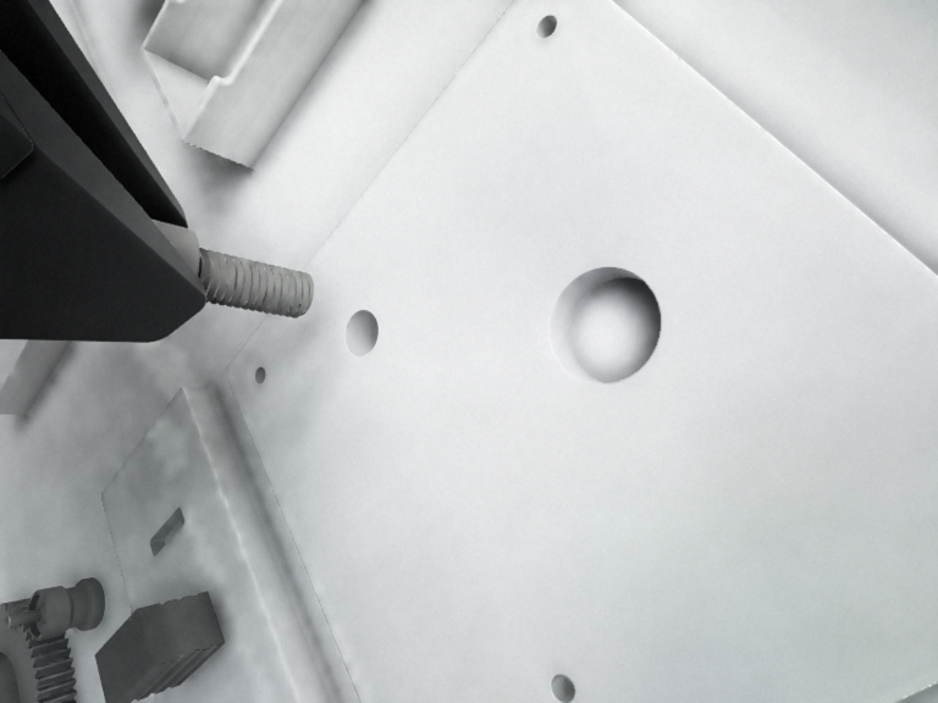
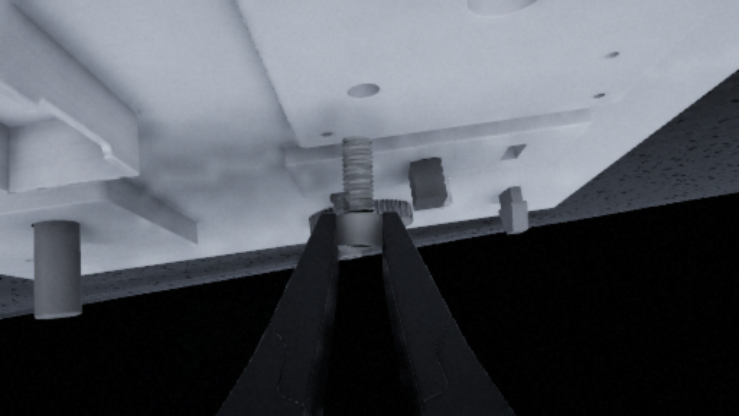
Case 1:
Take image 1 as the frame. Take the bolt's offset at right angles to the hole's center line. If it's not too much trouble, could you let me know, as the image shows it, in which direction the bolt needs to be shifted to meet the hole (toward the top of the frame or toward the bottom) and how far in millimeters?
Toward the bottom of the frame, 4.8 mm

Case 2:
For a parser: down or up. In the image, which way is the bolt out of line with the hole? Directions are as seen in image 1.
up

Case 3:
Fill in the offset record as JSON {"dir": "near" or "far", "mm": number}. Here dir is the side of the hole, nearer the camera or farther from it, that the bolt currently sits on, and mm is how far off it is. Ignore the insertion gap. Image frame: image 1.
{"dir": "far", "mm": 0.8}

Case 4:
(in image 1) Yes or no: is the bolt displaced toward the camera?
No

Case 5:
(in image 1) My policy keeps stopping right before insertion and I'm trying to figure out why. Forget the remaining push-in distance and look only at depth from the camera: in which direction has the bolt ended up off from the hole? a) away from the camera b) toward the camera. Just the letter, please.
a

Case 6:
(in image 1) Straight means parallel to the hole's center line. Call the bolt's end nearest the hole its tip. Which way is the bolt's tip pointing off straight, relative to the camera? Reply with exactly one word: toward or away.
toward

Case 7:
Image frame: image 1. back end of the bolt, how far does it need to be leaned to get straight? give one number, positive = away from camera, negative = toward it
-9°

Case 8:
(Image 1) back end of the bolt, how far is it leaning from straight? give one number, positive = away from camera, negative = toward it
+9°
